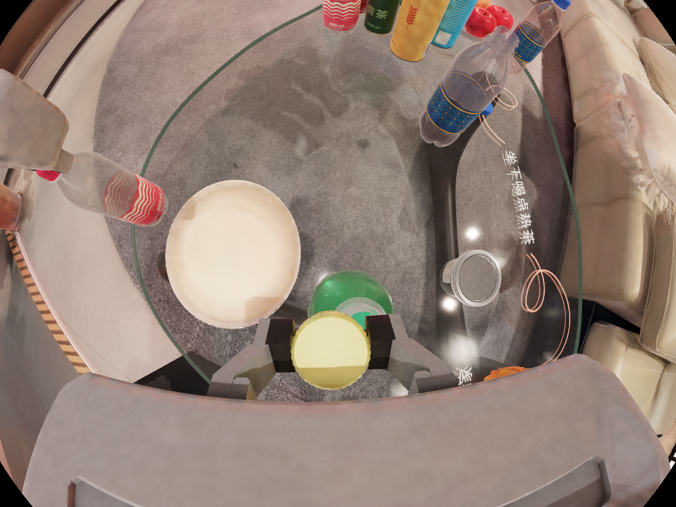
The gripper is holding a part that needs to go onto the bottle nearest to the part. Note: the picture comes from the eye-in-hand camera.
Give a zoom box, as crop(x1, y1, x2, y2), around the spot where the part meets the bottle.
crop(230, 240, 410, 420)
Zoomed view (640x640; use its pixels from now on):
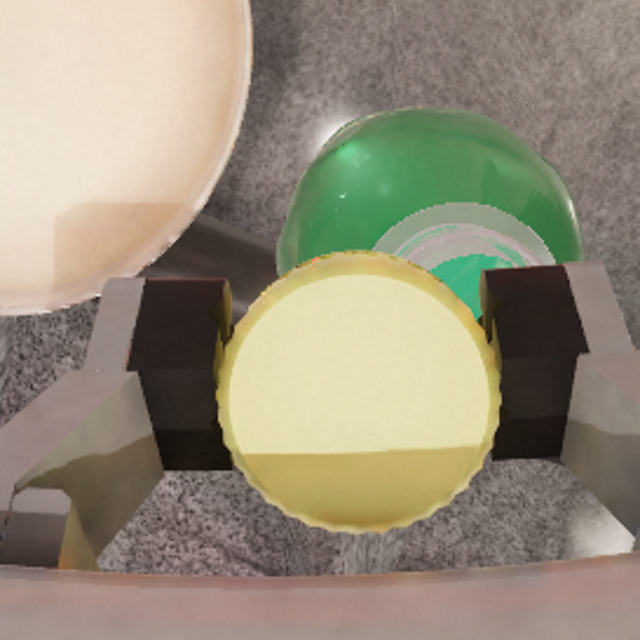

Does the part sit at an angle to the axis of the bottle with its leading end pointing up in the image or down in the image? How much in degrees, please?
Down, 6°

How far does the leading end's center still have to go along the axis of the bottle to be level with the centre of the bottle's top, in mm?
Can't tell exactly from nearly end-on: probably 7 to 22 mm. A look from the side would help.
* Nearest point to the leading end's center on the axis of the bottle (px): [490, 356]
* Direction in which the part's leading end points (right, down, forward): [-0.03, 0.18, 0.98]

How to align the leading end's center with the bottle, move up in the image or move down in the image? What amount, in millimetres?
Up, 2 mm
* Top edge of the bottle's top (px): [475, 239]
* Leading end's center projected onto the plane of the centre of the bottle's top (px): [357, 347]
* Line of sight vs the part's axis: 9°
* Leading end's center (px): [358, 375]
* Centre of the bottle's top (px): [474, 331]
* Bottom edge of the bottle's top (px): [473, 419]
